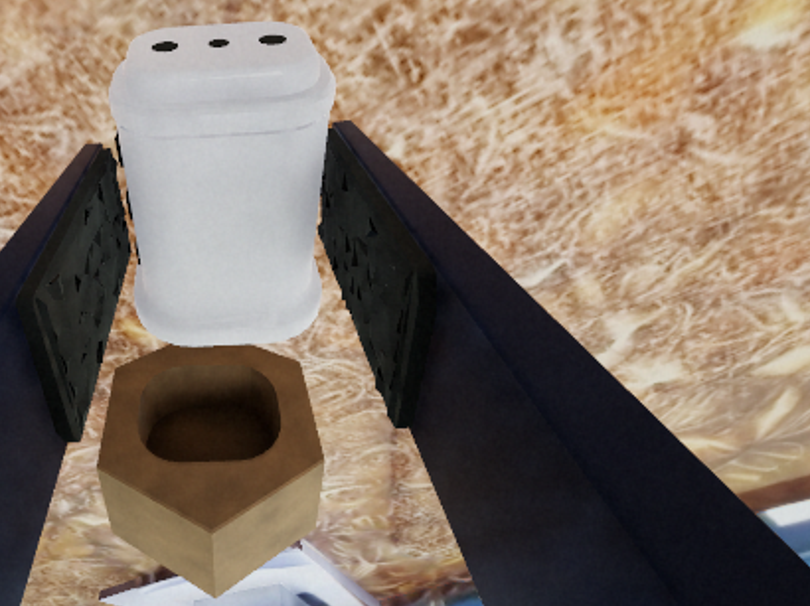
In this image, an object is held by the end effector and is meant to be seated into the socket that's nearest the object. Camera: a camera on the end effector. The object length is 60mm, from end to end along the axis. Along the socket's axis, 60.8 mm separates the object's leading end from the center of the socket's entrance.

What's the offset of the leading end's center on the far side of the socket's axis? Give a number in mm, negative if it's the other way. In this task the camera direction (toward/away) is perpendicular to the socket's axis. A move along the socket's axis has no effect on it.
-14

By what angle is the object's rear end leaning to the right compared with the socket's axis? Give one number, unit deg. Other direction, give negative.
-0.8

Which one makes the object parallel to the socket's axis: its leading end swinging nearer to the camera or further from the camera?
nearer

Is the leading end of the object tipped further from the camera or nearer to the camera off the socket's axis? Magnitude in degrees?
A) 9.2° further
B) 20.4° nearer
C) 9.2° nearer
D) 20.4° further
A

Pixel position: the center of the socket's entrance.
[208, 408]

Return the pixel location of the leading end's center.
[226, 288]

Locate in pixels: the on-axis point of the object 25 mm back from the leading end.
[223, 207]

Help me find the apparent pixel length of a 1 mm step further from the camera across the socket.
2.5

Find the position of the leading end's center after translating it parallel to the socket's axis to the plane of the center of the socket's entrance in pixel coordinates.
[228, 445]
